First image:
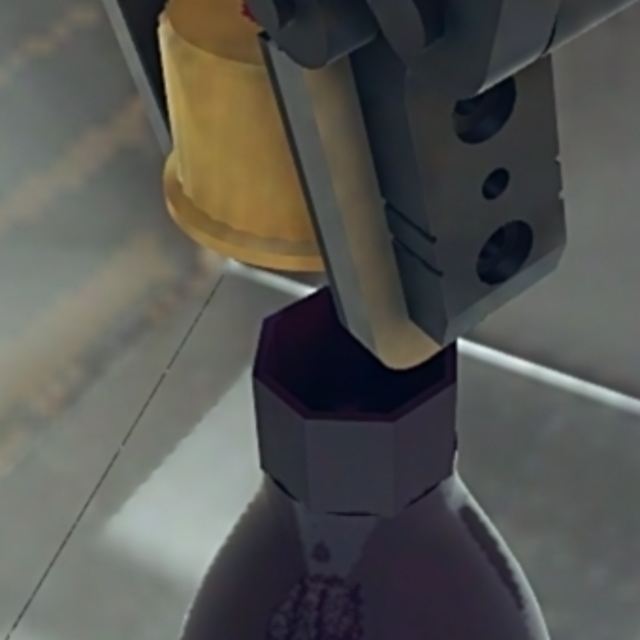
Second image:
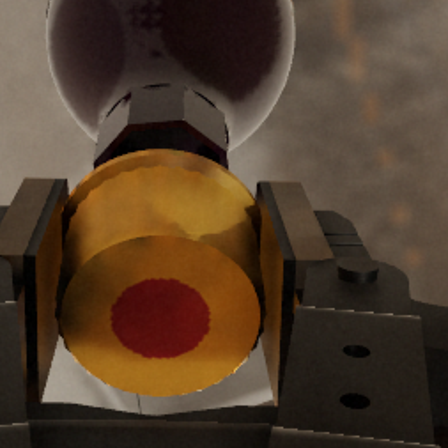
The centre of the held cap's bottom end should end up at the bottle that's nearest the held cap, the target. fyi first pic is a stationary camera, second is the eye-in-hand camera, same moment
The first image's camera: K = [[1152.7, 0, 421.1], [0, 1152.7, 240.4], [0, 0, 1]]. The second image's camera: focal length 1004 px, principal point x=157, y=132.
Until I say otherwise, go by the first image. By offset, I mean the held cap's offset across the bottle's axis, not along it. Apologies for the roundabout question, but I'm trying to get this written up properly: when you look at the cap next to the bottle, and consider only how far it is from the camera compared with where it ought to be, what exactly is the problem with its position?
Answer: It's too close to the camera
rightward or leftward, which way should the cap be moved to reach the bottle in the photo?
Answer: rightward
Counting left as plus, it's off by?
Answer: 3.3 mm
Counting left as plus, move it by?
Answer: -3.3 mm
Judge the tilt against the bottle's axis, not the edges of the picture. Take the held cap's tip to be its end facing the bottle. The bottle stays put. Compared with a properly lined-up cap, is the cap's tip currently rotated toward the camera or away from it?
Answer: The tip is rotated 2° toward the camera.
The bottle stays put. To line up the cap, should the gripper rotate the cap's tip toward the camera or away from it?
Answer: Rotate the tip 2° away from the camera.
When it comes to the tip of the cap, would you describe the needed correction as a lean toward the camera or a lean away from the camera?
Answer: Away
